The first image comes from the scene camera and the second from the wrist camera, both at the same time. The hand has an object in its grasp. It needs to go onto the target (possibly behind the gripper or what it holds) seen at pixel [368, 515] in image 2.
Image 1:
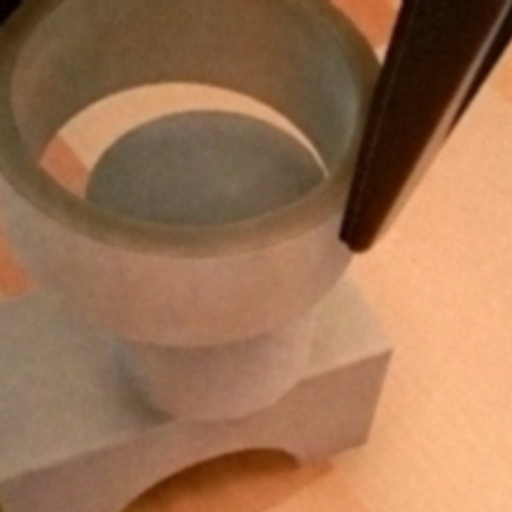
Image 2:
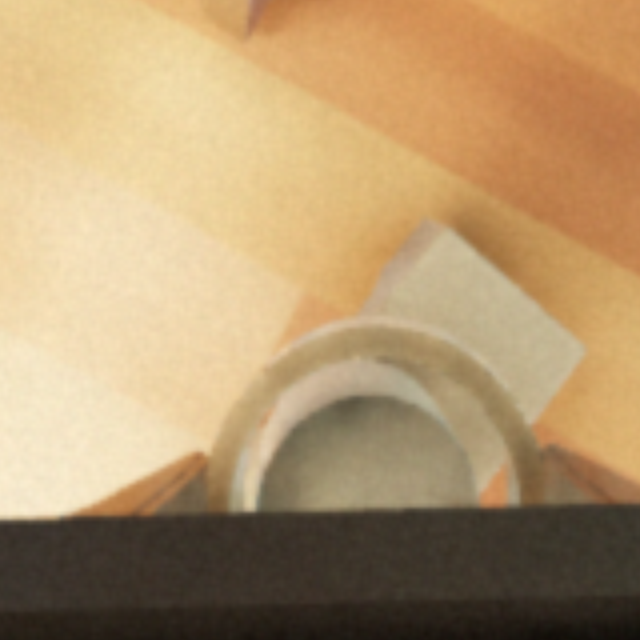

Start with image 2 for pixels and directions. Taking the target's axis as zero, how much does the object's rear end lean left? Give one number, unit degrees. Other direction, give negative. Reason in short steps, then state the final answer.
Leading end at (375, 484)
10 mm back along its center line: (375, 502)
If it were straight, that would be at (382, 506)
The difference has a component of 6.3 px left
At about 8.46 px/mm, that's 6.3 / 8.46 = 0.7 mm
Its rear end leans asin(0.7 / 10) = 4° that way, so its leading end points right
Answer: 4

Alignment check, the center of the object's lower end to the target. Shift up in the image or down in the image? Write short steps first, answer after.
Leading end at (375, 484), target at (368, 515)
Gap along the axis ≈ 3.4 mm
Pushed straight on, it lands at (373, 477)
Its miss has a component of 37.6 px up in the image
Scale that way ≈ 8.47 px/mm
Offset = 37.6 / 8.47 = 4.4 mm
Answer: down

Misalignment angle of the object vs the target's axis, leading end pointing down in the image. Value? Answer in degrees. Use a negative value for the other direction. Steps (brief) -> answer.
Leading end at (375, 484)
10 mm back along its center line: (375, 502)
If it were straight, that would be at (382, 506)
The difference has a component of 4.5 px up in the image
At about 9.21 px/mm, that's 4.5 / 9.21 = 0.5 mm
Its rear end leans asin(0.5 / 10) = 3° that way, so its leading end points down in the image
Answer: 3
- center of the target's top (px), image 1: (209, 191)
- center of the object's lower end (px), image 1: (185, 192)
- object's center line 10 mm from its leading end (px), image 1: (186, 126)
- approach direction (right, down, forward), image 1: [-0.04, 0.51, 0.86]
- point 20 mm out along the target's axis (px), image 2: (381, 566)
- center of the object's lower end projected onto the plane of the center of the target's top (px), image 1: (186, 214)

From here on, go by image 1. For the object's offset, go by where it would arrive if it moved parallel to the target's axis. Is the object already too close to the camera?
Yes

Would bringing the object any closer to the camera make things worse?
Yes

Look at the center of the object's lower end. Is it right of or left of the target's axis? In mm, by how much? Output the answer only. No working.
left, 2.7 mm

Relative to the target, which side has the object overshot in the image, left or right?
Left
